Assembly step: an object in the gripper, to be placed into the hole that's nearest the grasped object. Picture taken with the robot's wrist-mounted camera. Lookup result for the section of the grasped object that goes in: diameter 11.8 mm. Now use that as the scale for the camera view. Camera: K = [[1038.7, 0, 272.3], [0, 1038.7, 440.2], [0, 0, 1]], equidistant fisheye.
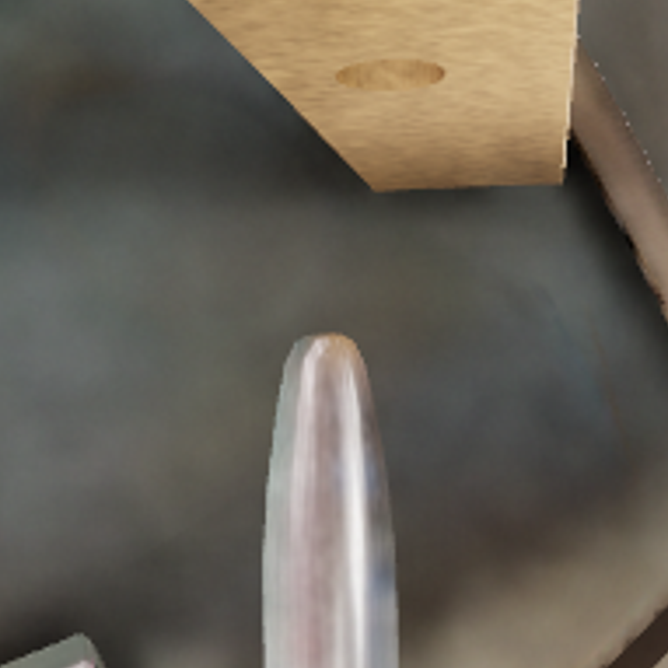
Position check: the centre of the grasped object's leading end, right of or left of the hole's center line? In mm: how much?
Left, 8.4 mm
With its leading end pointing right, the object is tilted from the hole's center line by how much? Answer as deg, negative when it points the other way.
0.2
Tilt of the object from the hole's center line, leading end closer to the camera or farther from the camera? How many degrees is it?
Farther, 5.8°
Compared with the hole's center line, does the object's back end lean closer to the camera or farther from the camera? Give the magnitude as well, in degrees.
Closer, 5.8°
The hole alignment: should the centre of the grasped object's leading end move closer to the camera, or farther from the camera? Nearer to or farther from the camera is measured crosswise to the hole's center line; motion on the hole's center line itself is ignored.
Farther
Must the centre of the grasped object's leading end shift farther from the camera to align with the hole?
Yes
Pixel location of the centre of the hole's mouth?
(390, 75)
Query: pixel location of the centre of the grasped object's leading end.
(324, 336)
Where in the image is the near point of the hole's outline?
(391, 59)
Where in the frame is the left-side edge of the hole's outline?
(334, 77)
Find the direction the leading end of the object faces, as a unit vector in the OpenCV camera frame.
[-0.01, -1.00, 0.04]
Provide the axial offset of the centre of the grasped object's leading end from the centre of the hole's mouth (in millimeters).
30.2 mm
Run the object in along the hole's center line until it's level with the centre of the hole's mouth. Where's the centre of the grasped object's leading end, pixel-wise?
(316, 70)
